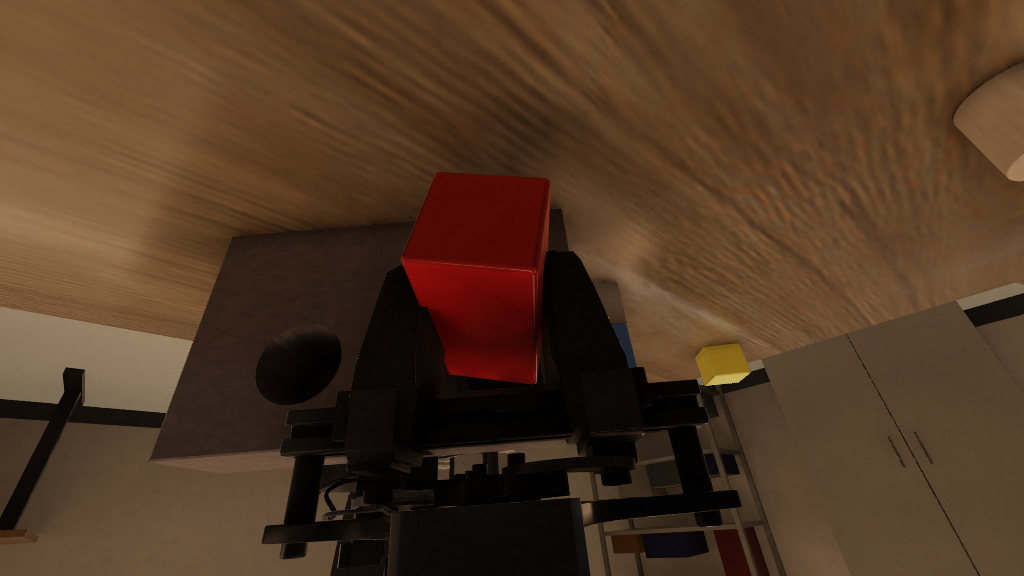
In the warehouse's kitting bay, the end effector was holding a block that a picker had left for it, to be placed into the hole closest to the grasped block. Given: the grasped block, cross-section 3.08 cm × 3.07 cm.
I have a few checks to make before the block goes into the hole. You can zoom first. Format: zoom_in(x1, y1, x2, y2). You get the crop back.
zoom_in(340, 90, 670, 420)
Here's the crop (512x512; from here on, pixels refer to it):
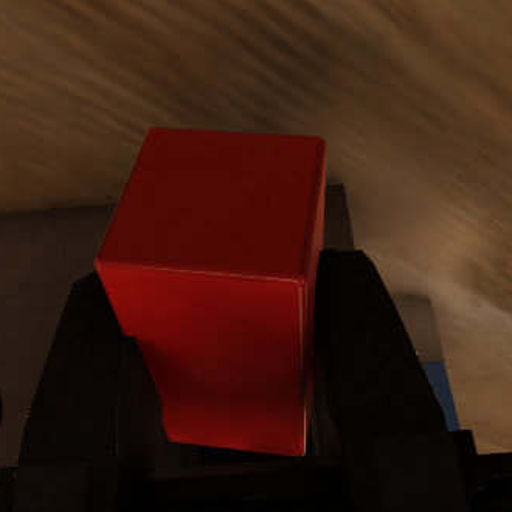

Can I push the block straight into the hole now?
Not yet. Tilt the block's rear end 5° closer to the camera, pivoting on its leading end. Roll it 12° counterclockwise, as seen from its rear end. Shift the block 0.5 mm farther from the camera. Then slide it straight in.

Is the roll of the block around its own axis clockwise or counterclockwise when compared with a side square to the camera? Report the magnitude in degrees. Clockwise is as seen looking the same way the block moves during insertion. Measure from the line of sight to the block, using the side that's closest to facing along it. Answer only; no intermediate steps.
17° clockwise

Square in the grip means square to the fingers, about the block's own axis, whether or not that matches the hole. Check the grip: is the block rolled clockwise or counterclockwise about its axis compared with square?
clockwise

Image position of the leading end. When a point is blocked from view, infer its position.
(246, 388)

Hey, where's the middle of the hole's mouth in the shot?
(247, 396)

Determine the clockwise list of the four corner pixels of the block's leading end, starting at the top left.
(196, 327), (318, 340), (304, 459), (166, 442)

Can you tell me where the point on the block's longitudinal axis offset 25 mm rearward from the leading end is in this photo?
(237, 328)

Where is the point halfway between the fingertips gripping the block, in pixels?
(229, 286)

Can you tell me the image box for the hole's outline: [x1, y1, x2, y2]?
[180, 333, 320, 468]

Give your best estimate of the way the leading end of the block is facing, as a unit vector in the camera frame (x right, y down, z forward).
[0.05, 0.59, 0.81]

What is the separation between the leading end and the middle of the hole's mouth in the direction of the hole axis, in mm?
6.0

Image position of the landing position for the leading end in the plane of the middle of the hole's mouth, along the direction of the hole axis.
(248, 398)

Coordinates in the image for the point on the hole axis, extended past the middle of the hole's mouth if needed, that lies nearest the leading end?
(245, 387)
